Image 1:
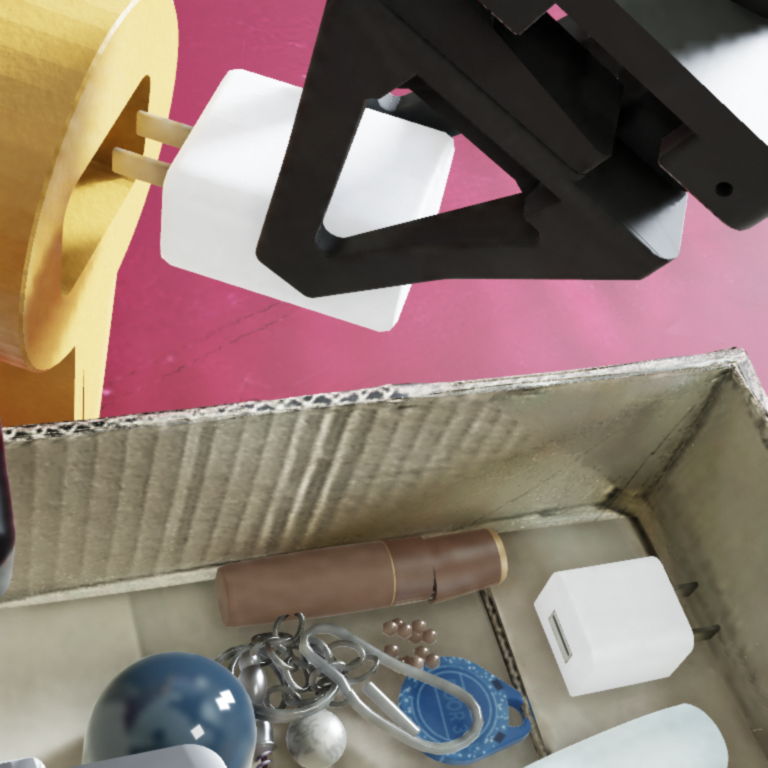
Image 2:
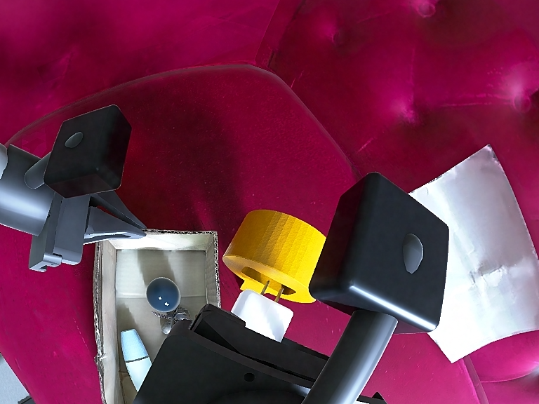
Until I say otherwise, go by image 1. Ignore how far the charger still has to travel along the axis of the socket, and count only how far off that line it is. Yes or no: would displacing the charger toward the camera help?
No

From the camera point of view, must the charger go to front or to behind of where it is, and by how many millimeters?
To behind, 3.2 mm

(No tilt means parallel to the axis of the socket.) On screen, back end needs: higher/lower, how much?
Lower, 2°

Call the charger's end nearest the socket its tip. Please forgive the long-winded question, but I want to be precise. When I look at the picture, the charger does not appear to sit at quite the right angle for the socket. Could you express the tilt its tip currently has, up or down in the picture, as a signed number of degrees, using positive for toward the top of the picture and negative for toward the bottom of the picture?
-2°

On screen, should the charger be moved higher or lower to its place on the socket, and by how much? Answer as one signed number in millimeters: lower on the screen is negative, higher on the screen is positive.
-9.9 mm

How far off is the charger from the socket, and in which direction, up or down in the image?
9.9 mm up

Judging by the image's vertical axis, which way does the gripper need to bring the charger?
Down

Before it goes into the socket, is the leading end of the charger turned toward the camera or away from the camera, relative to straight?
away

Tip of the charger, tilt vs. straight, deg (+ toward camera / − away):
-3°
